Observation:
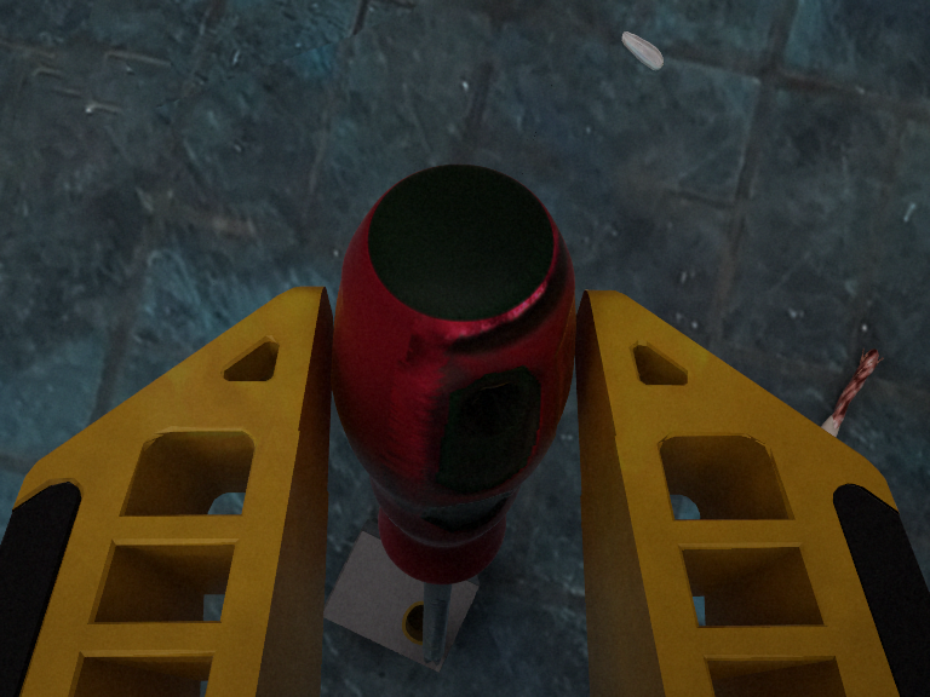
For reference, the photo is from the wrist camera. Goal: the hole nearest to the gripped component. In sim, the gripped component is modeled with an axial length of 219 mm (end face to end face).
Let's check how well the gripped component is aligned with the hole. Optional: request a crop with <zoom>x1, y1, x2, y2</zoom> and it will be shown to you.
<zoom>360, 557, 500, 697</zoom>
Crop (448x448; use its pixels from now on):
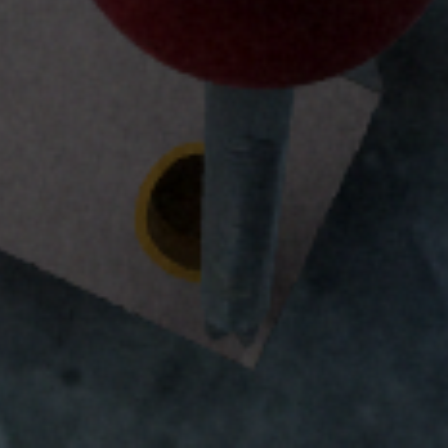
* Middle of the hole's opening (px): (204, 213)
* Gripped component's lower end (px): (233, 328)
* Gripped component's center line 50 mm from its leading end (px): (241, 204)
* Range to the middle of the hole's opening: 30.9 cm
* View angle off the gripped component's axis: 10.3°

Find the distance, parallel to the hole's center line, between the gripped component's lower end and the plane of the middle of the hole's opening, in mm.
Unclear from nearly end-on: roughly 0 to 24 mm. A look from the side would help.
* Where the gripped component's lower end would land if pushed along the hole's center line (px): (233, 323)

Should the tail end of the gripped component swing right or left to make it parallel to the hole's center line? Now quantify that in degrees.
Left, 0.7°

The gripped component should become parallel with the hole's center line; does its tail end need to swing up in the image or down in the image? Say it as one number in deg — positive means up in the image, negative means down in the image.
-22.9

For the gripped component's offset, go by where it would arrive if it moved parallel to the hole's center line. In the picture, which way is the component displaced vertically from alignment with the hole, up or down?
Down

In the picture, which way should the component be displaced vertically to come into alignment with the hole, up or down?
Up
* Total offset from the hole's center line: 10.0 mm
